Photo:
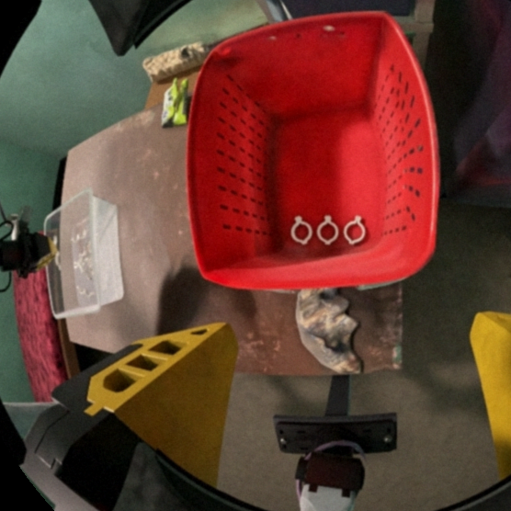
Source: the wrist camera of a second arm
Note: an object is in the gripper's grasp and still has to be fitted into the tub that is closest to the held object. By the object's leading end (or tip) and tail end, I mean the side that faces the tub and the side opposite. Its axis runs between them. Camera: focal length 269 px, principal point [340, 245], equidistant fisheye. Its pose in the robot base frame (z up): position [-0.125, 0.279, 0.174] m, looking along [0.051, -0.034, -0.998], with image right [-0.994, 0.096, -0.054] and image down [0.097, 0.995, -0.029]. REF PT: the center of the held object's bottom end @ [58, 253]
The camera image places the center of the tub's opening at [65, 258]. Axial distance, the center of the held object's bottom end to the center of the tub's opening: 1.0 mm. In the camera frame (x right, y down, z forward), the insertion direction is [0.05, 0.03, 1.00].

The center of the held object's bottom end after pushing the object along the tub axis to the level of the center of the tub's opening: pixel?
[58, 253]
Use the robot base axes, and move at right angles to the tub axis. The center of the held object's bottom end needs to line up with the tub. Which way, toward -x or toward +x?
-x
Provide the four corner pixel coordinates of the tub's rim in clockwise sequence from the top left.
[45, 220], [89, 188], [100, 307], [54, 315]
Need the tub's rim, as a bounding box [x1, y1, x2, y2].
[45, 188, 100, 315]
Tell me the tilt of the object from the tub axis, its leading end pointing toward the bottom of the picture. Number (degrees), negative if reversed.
-2
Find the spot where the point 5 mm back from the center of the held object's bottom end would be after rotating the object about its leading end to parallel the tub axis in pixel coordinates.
[56, 253]
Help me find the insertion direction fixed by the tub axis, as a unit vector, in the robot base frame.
[0.00, 0.00, -1.00]
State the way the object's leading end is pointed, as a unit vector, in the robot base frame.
[-0.05, -0.04, -1.00]
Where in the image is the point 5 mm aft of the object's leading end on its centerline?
[56, 253]
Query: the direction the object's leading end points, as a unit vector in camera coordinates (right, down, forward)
[0.10, -0.02, 0.99]
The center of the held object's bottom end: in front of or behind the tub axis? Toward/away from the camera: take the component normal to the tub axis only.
Behind
